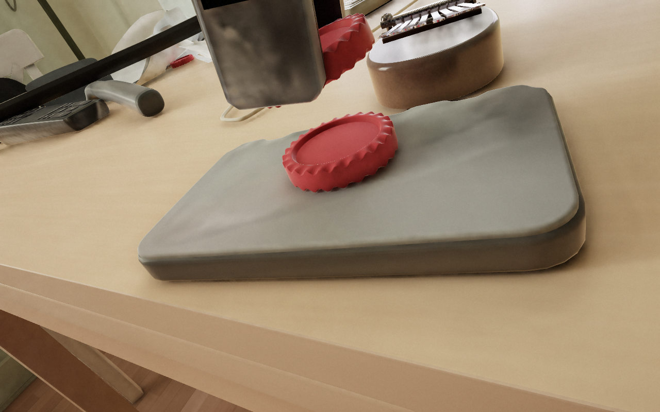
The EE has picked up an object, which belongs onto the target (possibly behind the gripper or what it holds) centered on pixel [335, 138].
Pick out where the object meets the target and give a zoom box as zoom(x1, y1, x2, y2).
zoom(230, 0, 510, 280)
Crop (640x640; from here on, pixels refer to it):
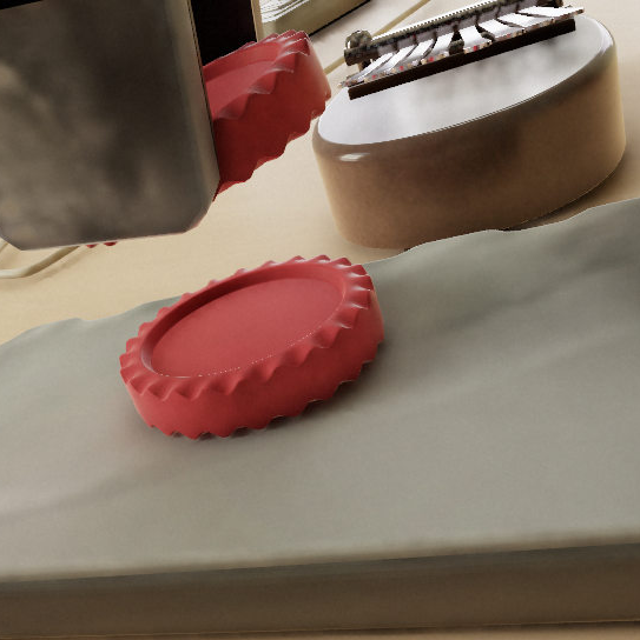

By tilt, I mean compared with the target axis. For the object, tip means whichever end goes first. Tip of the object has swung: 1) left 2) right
2

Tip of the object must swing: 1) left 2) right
1

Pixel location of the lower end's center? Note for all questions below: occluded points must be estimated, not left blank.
(199, 164)

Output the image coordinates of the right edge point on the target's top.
(368, 267)

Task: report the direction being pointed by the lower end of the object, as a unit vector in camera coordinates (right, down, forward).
[0.47, 0.72, 0.51]

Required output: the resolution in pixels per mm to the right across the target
8.4

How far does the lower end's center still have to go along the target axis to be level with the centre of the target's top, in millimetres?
18 mm

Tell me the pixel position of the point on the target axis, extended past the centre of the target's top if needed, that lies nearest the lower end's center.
(185, 171)

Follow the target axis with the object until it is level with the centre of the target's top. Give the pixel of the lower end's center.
(252, 310)

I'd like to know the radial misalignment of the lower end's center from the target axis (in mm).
2 mm
